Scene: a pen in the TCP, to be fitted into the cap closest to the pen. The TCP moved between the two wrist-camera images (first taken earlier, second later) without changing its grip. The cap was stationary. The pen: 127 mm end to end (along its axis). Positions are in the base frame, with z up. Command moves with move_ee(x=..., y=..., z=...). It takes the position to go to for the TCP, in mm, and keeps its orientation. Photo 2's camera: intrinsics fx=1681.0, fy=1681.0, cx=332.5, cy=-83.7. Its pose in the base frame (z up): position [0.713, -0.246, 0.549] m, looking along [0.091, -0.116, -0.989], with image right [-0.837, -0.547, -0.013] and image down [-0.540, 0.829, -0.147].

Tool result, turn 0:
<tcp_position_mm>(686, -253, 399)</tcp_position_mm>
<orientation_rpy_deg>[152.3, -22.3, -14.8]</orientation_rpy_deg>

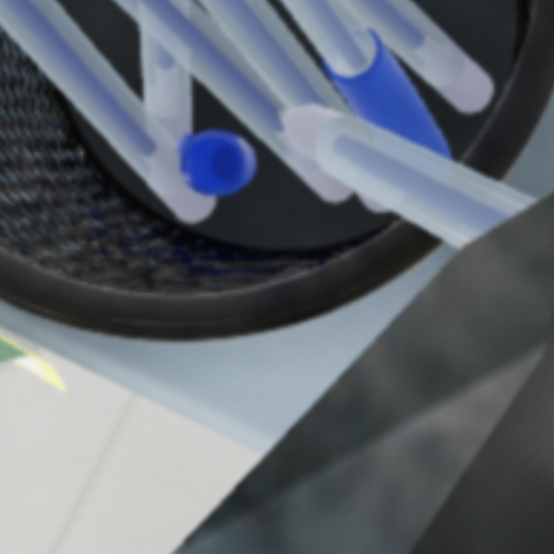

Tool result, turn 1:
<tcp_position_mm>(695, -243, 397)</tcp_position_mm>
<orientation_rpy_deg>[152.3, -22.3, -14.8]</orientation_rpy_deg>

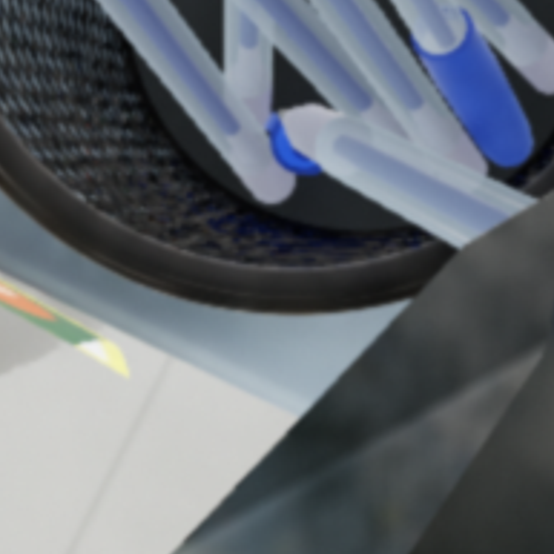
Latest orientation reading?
[152.3, -22.3, -14.8]

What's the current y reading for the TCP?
-243

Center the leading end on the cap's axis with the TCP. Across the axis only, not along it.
move_ee(x=691, y=-242, z=397)
